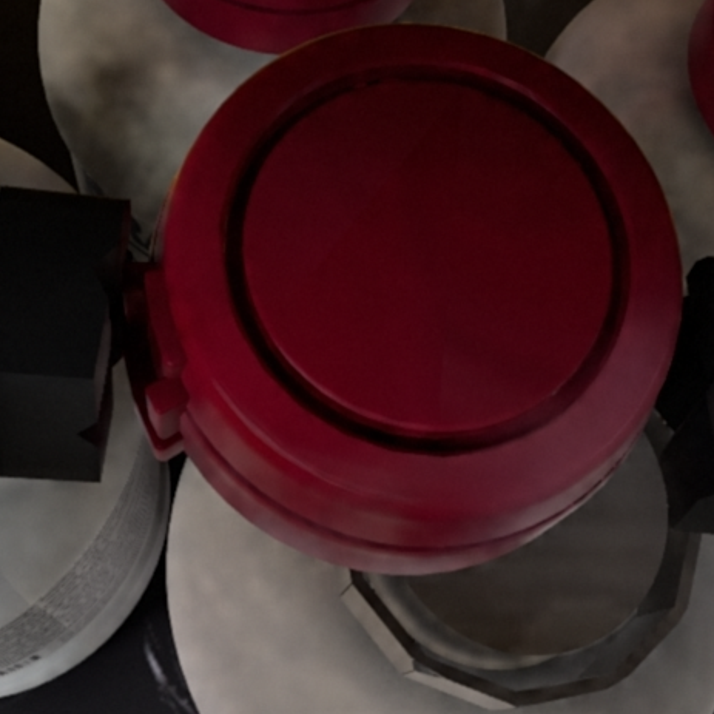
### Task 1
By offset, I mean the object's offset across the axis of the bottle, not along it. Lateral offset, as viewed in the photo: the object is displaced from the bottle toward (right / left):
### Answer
Left
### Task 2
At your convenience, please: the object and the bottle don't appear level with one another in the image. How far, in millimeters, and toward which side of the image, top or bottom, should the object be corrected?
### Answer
Toward the bottom, 11 mm
